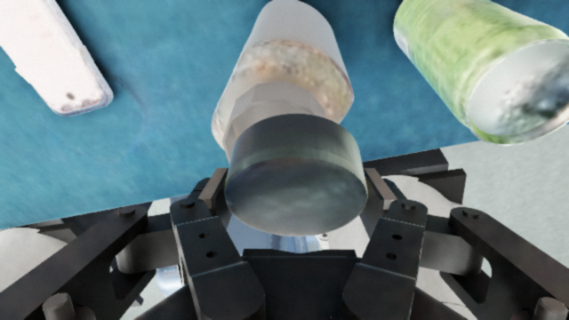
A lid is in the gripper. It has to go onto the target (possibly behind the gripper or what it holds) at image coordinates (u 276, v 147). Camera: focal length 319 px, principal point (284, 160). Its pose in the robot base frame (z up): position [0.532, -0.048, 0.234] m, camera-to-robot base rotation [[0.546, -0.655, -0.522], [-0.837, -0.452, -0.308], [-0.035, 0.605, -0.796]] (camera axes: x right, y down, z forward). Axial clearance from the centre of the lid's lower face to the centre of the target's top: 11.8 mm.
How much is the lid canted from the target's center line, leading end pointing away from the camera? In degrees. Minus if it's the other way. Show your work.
If it were straight, the lid would be seen about 37° from end-on
It's seen about 49° from end-on
Its tail end leans 49 - 37 = 12° further from the camera, so its leading end points nearer to the camera
Answer: -12

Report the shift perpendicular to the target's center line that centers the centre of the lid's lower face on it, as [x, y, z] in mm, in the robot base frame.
[-6.0, 8.1, 0.0]

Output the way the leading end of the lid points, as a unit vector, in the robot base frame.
[0.16, 0.13, -0.98]

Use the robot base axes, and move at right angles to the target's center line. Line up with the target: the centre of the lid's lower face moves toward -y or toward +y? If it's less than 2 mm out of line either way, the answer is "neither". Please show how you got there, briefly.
Move to the right ≈ -10.0 mm, along [0.51, -0.86, 0.00]
Move further from the camera ≈ 1.0 mm, along [-0.86, -0.51, 0.00]
y: -10.0 × -0.86 + 1.0 × -0.51 = 8.1 mm
Answer: +y

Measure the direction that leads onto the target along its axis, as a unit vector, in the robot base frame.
[0.00, 0.00, -1.00]

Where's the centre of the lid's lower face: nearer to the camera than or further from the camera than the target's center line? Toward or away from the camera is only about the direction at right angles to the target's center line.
nearer
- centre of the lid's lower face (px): (295, 161)
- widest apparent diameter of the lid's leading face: 128 px
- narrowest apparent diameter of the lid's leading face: 84 px
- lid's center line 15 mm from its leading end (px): (295, 186)
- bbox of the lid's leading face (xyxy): [232, 113, 359, 197]
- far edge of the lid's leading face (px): (292, 197)
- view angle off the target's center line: 35°
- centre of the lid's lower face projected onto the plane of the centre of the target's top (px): (295, 147)
